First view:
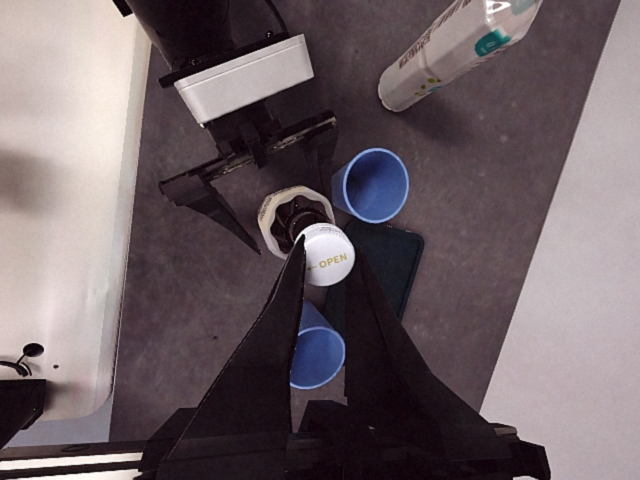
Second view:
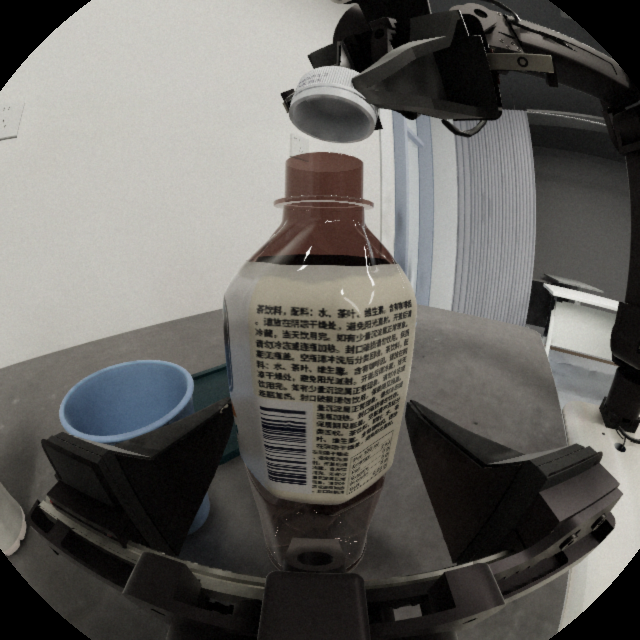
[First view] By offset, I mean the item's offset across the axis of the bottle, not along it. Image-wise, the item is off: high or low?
Low

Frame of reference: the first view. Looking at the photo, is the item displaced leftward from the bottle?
No

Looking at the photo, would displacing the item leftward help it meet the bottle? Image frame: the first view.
Yes

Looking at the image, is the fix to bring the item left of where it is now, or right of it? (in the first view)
The fix is to bring it left.

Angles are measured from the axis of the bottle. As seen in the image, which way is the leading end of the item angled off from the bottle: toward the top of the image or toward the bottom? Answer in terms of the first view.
top

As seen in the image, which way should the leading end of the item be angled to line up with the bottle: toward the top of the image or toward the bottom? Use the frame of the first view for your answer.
bottom

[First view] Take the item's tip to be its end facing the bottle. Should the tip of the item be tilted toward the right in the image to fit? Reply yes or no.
no

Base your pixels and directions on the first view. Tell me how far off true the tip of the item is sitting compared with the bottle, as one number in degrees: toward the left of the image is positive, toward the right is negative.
-5°

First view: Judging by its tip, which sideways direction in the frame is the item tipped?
Right
